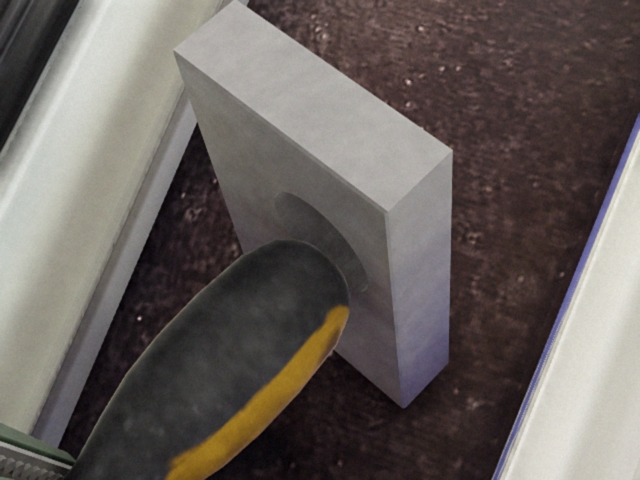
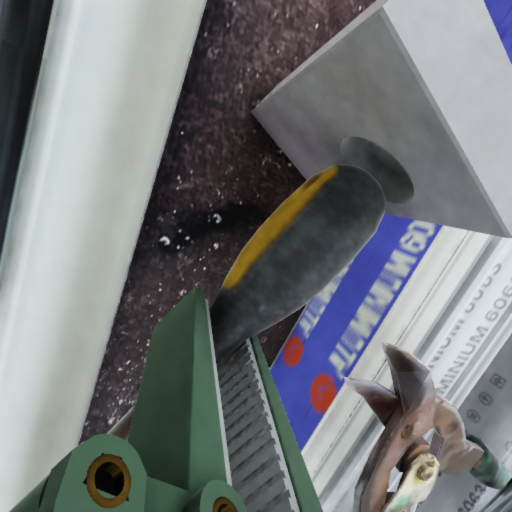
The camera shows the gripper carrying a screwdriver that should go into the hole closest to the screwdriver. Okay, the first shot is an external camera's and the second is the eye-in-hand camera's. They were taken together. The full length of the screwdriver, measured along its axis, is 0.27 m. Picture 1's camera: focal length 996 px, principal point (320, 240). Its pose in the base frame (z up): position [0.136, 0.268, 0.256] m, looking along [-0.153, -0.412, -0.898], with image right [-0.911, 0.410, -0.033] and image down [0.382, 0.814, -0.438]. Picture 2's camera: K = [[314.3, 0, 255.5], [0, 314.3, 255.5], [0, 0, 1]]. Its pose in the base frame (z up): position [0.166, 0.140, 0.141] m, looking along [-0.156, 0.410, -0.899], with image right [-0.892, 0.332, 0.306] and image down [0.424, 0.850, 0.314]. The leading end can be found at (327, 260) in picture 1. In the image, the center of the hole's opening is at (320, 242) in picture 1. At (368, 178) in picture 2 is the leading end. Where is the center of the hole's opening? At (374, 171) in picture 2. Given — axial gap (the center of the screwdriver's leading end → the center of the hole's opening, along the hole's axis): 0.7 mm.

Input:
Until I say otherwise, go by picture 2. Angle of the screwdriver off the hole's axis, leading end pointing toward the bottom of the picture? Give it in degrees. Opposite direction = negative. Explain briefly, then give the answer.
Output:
Leading end at (368, 178)
50 mm back along its center line: (272, 278)
If it were straight, that would be at (269, 276)
The difference has a component of 3.1 px toward the bottom of the picture
At about 2.76 px/mm, that's 3.1 / 2.76 = 1.1 mm
Its rear end leans asin(1.1 / 50) = 1° that way, so its leading end points toward the top of the picture
=> -1
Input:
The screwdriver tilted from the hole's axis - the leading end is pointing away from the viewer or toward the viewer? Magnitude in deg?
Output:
3° toward
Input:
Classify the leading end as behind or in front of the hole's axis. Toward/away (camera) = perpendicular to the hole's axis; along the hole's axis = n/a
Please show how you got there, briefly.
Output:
Picture 2: leading end at (368, 178), hole at (374, 171)
Picture 1: leading end at (327, 260), hole at (320, 242)
Let g be the gap along the axis, d the offset away from picture 2's camera, and s the offset downward in picture 2
s ≈ 0.0 mm
In picture 2 it looks 2.9 mm out along the axis: 0.91 g + 0.41 d = 2.9
In picture 1 it looks 4.2 mm across the axis (down is positive): 0.77 d + 0.64 s = 4.2
Solving: g = 0.7 mm, d = 5.5 mm
=> Behind
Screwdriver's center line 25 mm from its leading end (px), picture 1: (254, 337)
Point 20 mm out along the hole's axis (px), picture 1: (258, 300)
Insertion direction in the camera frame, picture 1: [0.70, -0.66, 0.29]
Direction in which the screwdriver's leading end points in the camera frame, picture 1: [0.66, -0.69, 0.28]
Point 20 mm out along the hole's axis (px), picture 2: (332, 213)
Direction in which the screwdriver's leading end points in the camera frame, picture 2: [0.69, -0.72, -0.05]
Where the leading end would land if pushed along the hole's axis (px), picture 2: (369, 176)
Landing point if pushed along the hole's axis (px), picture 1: (329, 258)
